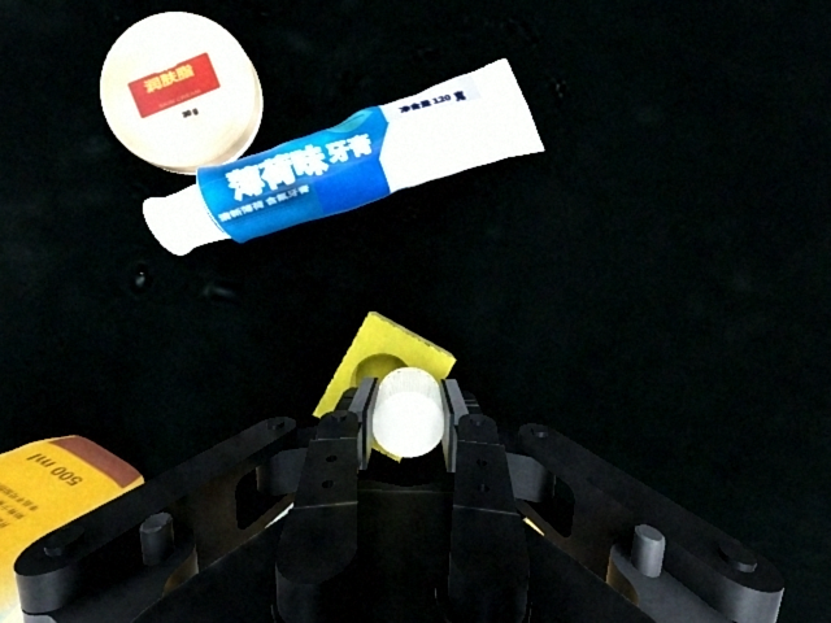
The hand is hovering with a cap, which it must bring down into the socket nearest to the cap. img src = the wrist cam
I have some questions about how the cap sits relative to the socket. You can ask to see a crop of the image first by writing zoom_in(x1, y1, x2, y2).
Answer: zoom_in(320, 280, 510, 470)
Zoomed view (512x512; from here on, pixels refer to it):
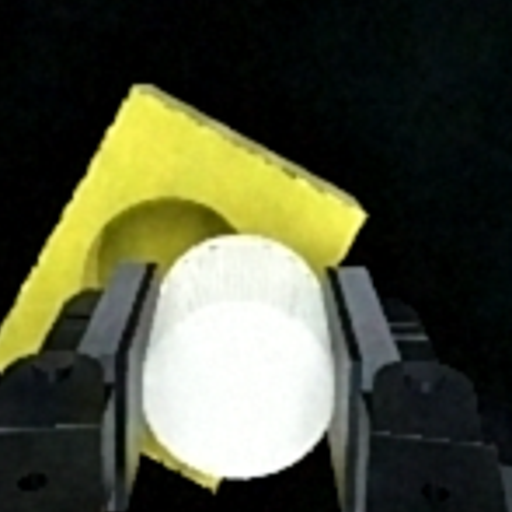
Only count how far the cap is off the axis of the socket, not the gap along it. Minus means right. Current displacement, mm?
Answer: -13 mm
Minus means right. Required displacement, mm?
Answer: 13 mm
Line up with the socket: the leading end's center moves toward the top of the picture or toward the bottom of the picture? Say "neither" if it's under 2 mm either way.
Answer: Up
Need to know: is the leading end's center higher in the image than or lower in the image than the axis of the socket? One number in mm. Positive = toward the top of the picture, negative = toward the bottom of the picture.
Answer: -4
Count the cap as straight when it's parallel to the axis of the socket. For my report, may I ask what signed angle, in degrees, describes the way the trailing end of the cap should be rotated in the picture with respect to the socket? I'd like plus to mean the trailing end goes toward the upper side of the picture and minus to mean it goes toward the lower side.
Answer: +12°
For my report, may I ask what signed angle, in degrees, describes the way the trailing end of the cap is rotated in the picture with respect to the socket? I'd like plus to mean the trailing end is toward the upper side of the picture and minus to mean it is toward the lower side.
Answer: -12°
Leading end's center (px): (240, 313)
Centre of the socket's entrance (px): (168, 284)
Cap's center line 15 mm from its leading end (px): (239, 358)
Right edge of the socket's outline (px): (255, 284)
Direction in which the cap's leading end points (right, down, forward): [-0.01, -0.23, 0.97]
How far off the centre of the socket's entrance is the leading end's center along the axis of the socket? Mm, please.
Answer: Unclear from nearly end-on: probably 0 to 15 mm. A side view would settle it.
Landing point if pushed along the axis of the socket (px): (241, 305)
